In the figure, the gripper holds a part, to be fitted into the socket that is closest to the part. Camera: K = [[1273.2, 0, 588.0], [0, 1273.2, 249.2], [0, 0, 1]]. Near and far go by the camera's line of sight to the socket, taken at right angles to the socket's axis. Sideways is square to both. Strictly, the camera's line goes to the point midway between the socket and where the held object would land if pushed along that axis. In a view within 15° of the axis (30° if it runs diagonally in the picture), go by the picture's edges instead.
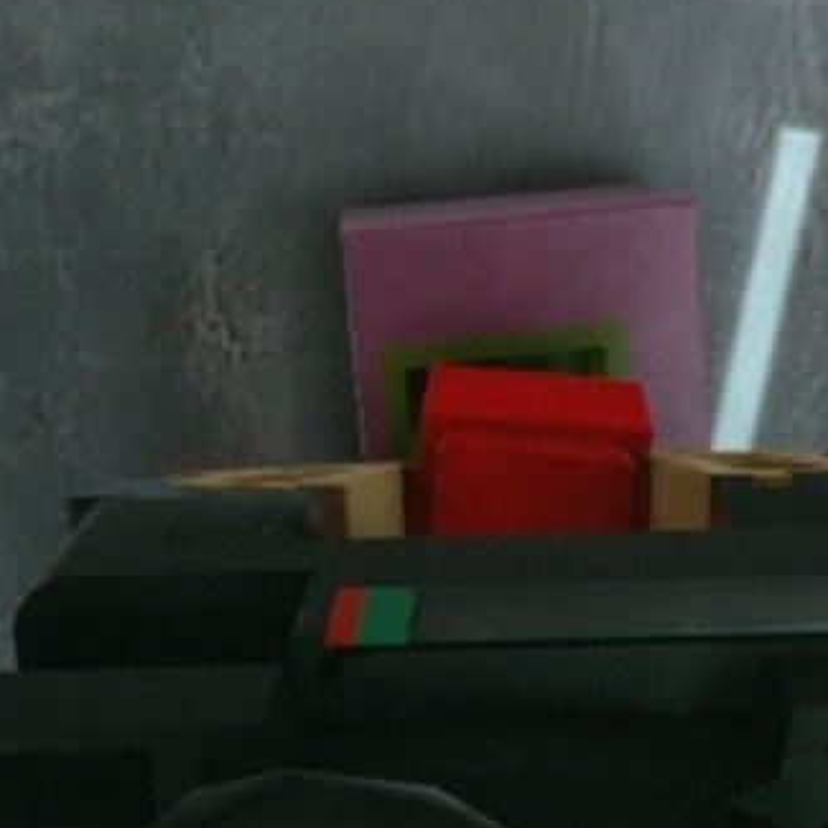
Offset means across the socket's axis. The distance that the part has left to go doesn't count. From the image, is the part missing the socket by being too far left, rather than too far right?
No
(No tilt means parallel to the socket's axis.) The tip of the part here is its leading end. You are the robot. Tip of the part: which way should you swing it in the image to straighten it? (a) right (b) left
b
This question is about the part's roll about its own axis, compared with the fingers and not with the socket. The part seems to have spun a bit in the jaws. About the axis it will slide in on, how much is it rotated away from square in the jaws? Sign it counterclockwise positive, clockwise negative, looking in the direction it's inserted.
-6°
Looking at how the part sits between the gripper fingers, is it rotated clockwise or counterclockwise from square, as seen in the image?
Clockwise
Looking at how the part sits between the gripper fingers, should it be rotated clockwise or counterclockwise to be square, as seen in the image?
Counterclockwise
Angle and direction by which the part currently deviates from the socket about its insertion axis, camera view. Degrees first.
9° clockwise
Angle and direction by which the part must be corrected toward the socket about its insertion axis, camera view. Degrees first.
9° counterclockwise
